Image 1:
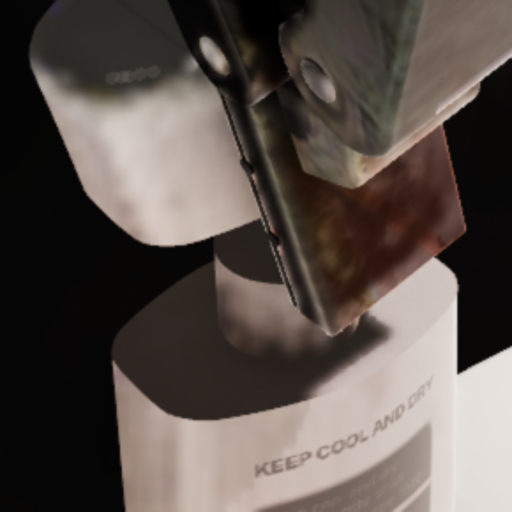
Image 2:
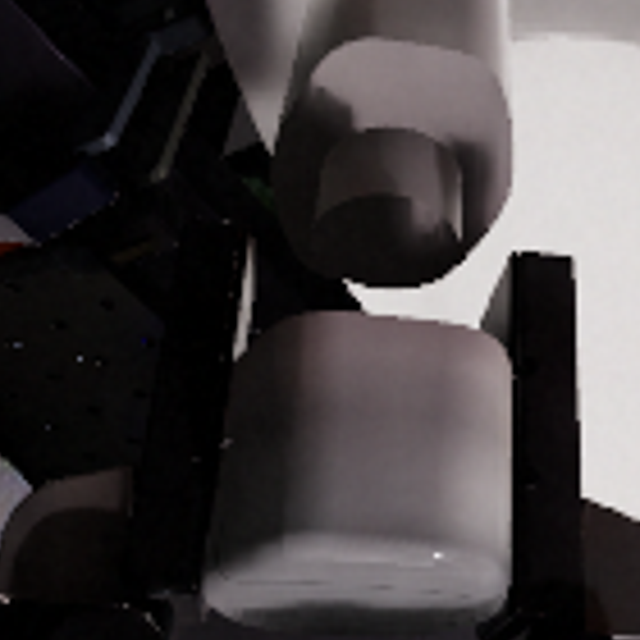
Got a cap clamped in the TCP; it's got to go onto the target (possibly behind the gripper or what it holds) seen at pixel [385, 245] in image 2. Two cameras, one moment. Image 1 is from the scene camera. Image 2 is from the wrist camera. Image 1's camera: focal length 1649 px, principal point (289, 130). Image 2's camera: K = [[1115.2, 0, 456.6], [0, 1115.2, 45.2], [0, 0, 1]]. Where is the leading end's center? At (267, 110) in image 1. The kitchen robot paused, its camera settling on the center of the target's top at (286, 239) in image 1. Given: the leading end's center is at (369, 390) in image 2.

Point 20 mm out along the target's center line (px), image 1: (281, 99)
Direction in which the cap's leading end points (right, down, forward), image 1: [0.22, 0.72, 0.66]
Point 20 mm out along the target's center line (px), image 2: (373, 389)
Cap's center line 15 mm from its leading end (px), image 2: (357, 537)
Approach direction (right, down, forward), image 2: [0.02, -0.63, 0.77]
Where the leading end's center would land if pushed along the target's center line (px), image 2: (381, 255)
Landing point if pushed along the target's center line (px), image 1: (272, 244)

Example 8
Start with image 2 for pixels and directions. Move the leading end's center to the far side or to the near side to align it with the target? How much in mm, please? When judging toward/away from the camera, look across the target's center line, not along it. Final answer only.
1.8 mm to the near side

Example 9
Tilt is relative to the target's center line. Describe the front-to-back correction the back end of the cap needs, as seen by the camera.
Leaning toward the camera

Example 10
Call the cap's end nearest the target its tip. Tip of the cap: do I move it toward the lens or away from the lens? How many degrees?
Away from the lens, 15.3°

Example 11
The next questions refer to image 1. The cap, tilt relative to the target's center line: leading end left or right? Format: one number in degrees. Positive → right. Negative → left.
11.3

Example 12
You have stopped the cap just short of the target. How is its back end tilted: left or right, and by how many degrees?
Left, 11.3°

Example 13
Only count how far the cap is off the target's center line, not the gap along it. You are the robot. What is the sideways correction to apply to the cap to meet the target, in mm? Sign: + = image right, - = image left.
+1.7 mm
